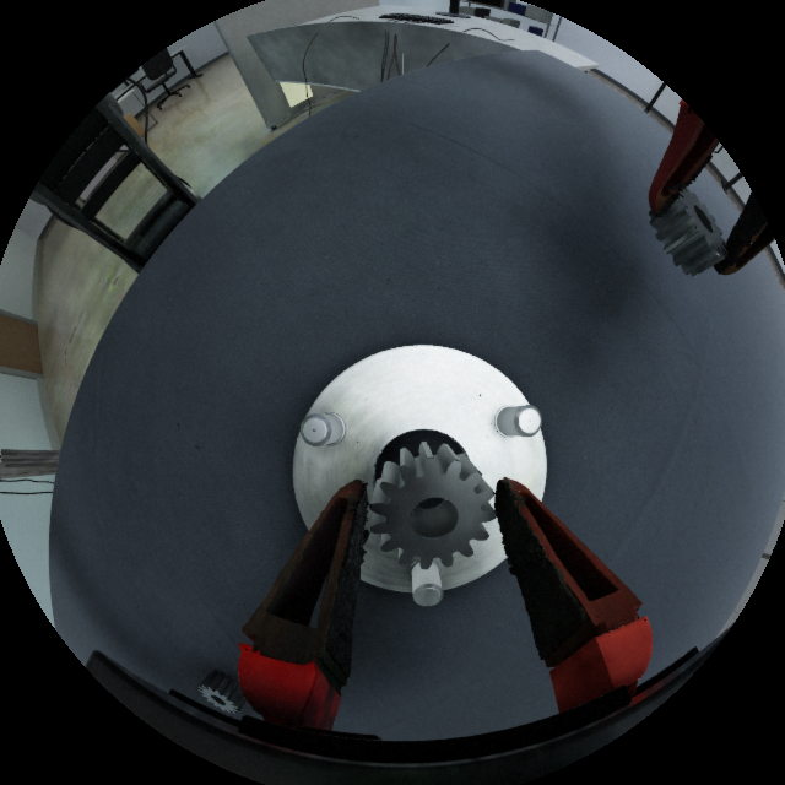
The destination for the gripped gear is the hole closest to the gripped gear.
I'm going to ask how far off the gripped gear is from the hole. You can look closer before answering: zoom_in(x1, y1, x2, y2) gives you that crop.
zoom_in(360, 400, 530, 570)
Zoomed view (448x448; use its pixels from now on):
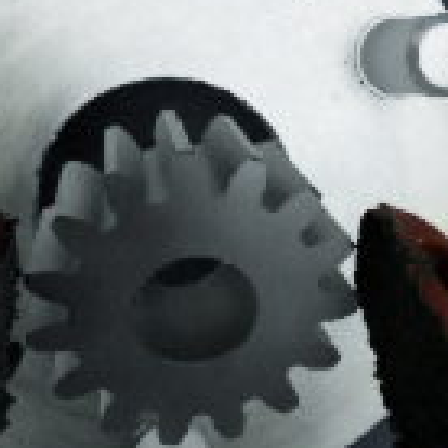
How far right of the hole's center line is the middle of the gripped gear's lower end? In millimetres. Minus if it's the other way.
0
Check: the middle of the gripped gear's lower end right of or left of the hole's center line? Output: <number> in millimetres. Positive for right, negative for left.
0
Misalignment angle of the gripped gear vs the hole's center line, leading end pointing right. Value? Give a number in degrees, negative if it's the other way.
-1
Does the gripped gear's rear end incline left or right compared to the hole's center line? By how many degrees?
right, 1 deg
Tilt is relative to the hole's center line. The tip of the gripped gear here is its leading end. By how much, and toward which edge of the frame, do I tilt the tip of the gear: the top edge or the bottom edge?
7° toward the bottom edge
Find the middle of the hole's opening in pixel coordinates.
[166, 209]
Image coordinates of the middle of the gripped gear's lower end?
[177, 241]
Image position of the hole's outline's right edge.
[296, 205]
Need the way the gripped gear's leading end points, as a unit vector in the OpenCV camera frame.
[0.03, -0.02, 1.00]
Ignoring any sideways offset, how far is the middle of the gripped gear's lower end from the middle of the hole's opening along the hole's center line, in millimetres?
Unclear from nearly end-on: probably 19 to 35 mm. A side view would settle it.
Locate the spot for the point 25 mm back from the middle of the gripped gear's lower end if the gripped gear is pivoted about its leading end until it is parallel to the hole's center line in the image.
[194, 290]
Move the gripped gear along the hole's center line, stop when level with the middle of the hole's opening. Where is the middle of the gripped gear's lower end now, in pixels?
[165, 206]
